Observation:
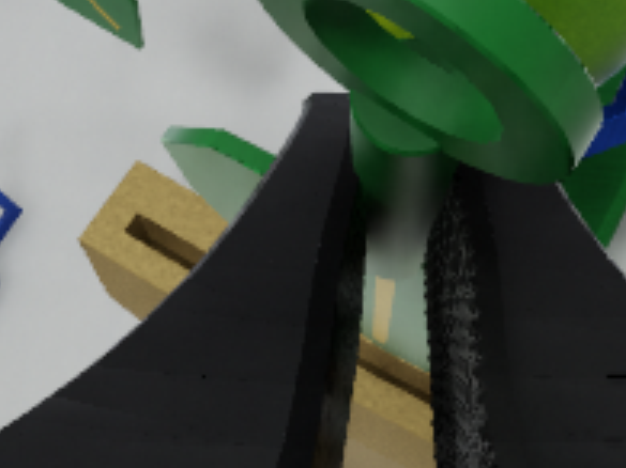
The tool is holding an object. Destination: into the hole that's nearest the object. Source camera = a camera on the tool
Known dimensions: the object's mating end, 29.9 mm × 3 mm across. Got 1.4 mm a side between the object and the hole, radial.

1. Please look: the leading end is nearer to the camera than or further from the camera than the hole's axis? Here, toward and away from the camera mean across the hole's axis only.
Further
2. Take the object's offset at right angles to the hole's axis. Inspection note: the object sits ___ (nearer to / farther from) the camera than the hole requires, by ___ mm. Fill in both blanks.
Farther from, 2.5 mm
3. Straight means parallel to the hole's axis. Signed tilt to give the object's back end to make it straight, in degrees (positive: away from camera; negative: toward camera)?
+12°
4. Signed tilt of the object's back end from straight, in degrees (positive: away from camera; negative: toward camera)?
-12°
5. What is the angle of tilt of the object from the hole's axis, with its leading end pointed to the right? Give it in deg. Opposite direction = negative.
-1
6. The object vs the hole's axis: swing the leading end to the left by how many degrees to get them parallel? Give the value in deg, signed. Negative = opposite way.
-1
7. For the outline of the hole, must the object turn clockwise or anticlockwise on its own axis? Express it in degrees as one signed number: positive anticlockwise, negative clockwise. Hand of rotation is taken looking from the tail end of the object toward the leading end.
4
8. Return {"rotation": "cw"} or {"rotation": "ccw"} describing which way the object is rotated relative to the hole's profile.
{"rotation": "cw"}
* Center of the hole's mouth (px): (381, 364)
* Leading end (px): (383, 341)
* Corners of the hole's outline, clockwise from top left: (321, 317), (455, 389), (442, 411), (307, 338)
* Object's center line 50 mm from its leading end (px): (386, 310)
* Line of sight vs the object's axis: 6°
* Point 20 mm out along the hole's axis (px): (382, 334)
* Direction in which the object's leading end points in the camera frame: [-0.05, 0.40, 0.91]
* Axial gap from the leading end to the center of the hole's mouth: 8.3 mm
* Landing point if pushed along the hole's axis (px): (382, 353)
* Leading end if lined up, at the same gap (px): (381, 352)
